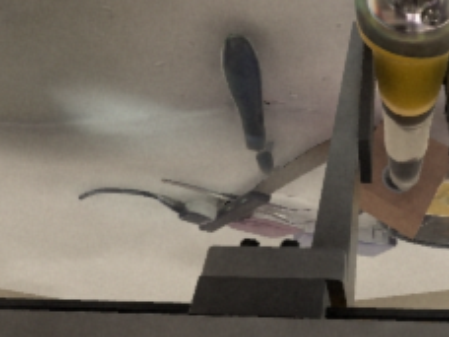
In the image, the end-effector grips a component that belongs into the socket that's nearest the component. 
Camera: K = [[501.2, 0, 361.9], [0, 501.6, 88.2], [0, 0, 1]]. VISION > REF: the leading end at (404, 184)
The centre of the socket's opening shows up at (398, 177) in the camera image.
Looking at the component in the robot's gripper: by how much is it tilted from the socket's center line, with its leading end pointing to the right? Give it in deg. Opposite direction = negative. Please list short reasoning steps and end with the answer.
Leading end at (404, 184)
50 mm back along its center line: (406, 138)
If it were straight, that would be at (420, 137)
The difference has a component of 13.2 px to the left
At about 2.51 px/mm, that's 13.2 / 2.51 = 5.3 mm
Its rear end leans asin(5.3 / 50) = 6° that way, so its leading end points to the right
So: 6
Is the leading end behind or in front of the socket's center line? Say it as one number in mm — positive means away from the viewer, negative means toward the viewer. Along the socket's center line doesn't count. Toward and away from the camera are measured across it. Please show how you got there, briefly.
Leading end at (404, 184), socket at (398, 177)
Gap along the axis ≈ 10.6 mm
Pushed straight in, it lands at (401, 192)
Its miss has a component of 13.8 px toward the viewer
Scale that way ≈ 1.84 px/mm
Offset = 13.8 / 1.84 = 7.5 mm
So: -7.5
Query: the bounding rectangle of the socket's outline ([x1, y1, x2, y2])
[384, 164, 411, 190]
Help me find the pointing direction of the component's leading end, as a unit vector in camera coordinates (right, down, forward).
[0.05, 0.54, 0.84]
